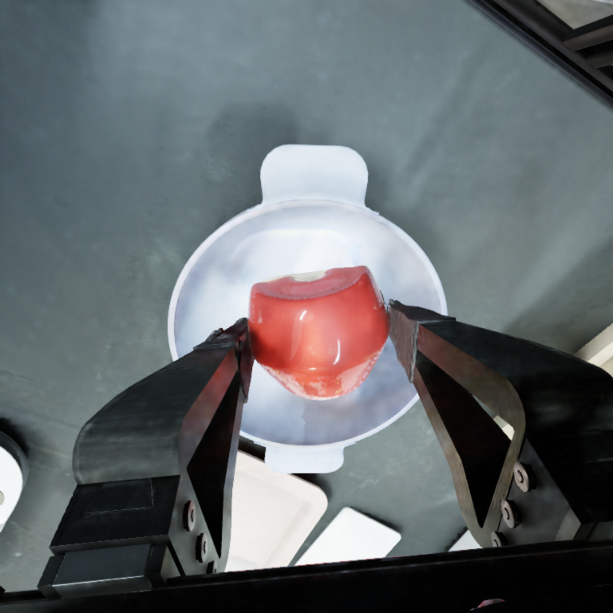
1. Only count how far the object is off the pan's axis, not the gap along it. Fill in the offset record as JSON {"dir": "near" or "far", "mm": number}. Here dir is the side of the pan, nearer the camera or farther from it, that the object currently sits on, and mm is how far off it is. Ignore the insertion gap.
{"dir": "near", "mm": 13}
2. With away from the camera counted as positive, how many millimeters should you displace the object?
13 mm
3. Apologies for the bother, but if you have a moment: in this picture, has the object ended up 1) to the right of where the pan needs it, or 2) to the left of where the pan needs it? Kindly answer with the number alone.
1
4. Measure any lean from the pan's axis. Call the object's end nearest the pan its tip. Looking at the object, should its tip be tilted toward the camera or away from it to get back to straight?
away
